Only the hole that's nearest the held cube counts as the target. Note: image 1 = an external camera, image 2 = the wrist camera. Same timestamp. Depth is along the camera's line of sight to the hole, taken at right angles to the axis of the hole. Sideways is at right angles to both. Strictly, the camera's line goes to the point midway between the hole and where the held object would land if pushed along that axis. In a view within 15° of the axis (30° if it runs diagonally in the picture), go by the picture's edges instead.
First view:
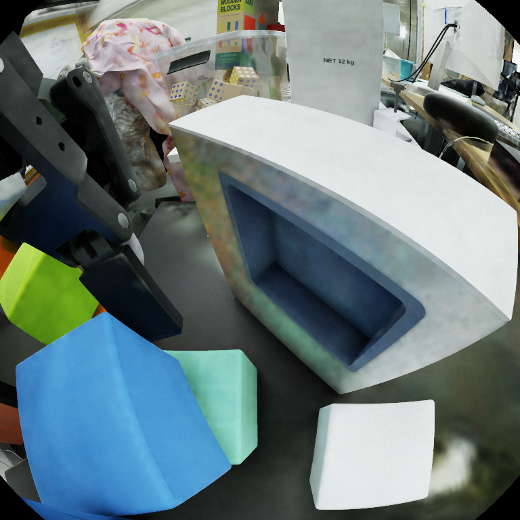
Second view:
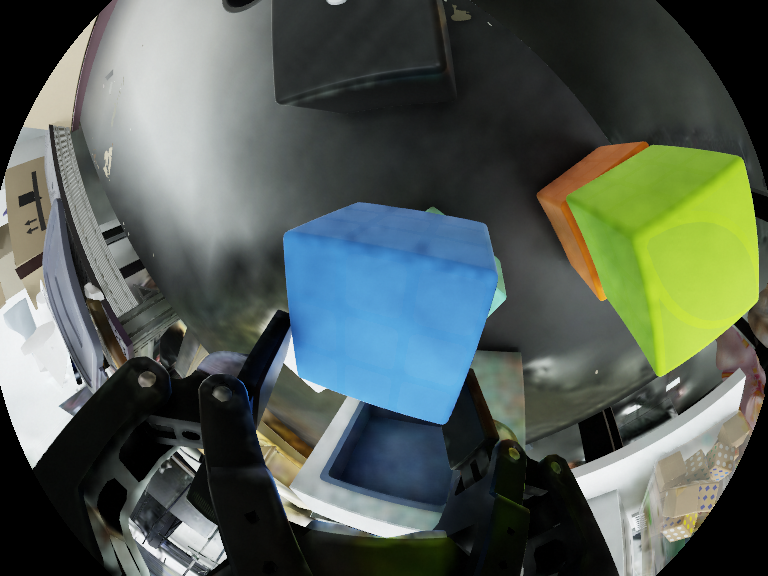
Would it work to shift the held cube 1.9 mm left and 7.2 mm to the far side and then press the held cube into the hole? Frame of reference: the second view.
No. That move goes the wrong way. Swing the held cube's rear end 12° left and 5° to the far side, pivoting on its leading end. Shift the held cube 1.9 mm left and 7.2 mm to the near side. Then guide it straight in.
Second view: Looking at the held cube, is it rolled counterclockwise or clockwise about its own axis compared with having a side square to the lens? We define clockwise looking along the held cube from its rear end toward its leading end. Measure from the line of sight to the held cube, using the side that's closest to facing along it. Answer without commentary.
clockwise
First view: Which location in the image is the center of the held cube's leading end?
(175, 408)
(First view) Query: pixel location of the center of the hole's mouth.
(298, 289)
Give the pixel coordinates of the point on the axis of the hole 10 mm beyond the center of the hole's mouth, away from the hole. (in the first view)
(278, 308)
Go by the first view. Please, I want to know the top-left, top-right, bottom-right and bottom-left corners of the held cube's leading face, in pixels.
(106, 308), (178, 355), (234, 466), (179, 513)
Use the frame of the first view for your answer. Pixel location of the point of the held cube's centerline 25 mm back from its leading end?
(123, 428)
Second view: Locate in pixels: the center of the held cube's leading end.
(388, 357)
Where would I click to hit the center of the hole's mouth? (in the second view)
(399, 446)
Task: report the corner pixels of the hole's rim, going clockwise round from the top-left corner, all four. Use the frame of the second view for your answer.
(367, 399), (465, 414), (444, 506), (324, 474)
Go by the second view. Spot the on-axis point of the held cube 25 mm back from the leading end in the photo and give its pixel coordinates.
(394, 308)
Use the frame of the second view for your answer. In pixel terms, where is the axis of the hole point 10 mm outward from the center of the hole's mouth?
(397, 437)
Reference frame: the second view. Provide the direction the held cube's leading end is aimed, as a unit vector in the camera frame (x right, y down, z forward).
[-0.08, 0.88, 0.47]
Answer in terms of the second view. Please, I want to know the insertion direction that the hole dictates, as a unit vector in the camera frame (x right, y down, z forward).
[0.13, 0.90, 0.41]
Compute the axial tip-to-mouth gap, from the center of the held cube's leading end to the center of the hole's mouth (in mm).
59.6
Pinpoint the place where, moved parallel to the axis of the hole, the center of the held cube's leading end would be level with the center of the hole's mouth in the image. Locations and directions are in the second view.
(400, 436)
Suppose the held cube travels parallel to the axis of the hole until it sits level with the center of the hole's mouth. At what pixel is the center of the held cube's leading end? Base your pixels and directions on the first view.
(300, 301)
